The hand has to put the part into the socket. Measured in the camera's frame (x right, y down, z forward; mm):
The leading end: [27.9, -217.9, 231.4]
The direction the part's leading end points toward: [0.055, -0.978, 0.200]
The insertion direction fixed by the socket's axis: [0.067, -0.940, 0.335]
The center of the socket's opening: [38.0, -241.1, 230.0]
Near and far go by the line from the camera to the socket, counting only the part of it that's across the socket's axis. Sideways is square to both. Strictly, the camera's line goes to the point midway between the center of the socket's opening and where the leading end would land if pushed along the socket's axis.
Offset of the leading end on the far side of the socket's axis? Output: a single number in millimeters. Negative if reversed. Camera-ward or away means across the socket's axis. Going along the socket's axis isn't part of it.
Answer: 8.3
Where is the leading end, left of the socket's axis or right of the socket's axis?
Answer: left
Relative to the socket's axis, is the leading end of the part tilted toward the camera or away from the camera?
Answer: toward
